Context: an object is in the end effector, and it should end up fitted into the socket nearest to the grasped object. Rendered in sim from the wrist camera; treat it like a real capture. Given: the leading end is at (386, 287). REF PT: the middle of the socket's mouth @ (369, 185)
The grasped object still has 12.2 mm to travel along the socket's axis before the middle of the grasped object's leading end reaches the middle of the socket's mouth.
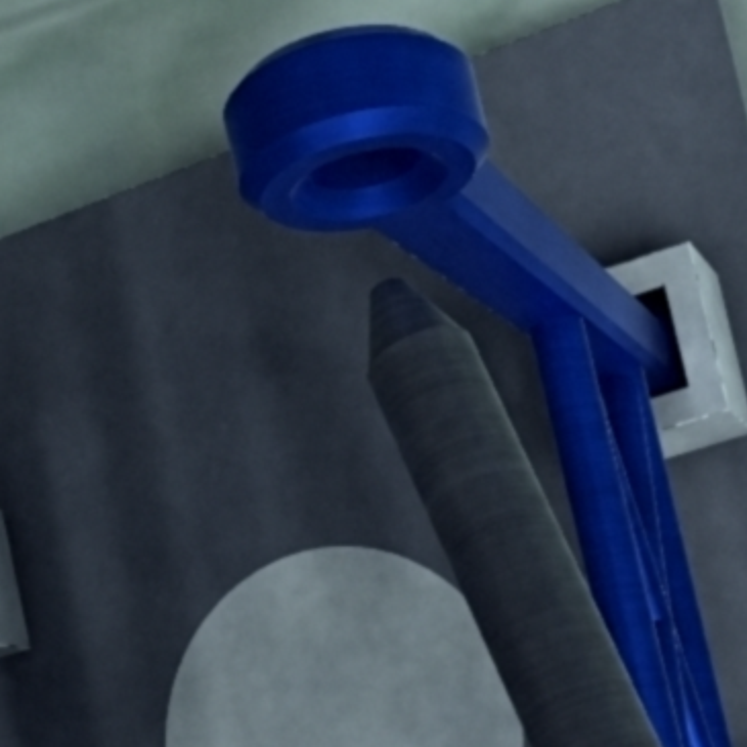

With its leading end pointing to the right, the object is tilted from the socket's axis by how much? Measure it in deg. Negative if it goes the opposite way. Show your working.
Leading end at (386, 287)
50 mm back along its center line: (572, 694)
If it were straight, that would be at (488, 736)
The difference has a component of 89.2 px to the right
At about 9.62 px/mm, that's 89.2 / 9.62 = 9.3 mm
Its rear end leans asin(9.3 / 50) = 11° that way, so its leading end points to the left
=> -11

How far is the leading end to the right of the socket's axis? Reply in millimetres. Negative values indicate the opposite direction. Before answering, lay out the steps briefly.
Leading end at (386, 287), socket at (369, 185)
Gap along the axis ≈ 12.2 mm
Pushed straight in, it lands at (362, 181)
Its miss has a component of 5.7 px to the left
Scale that way ≈ 9.17 px/mm
Offset = 5.7 / 9.17 = 0.6 mm
=> -0.6

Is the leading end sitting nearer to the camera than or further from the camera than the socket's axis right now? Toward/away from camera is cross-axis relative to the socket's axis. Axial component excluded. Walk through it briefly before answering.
Leading end at (386, 287), socket at (369, 185)
Gap along the axis ≈ 12.2 mm
Pushed straight in, it lands at (362, 181)
Its miss has a component of 5.9 px nearer to the camera
Scale that way ≈ 3.75 px/mm
Offset = 5.9 / 3.75 = 1.6 mm
=> nearer

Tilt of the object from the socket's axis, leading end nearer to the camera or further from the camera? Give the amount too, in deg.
10 deg further
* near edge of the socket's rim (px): (362, 153)
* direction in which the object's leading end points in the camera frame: [-0.40, -0.89, 0.23]
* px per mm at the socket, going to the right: 9.1
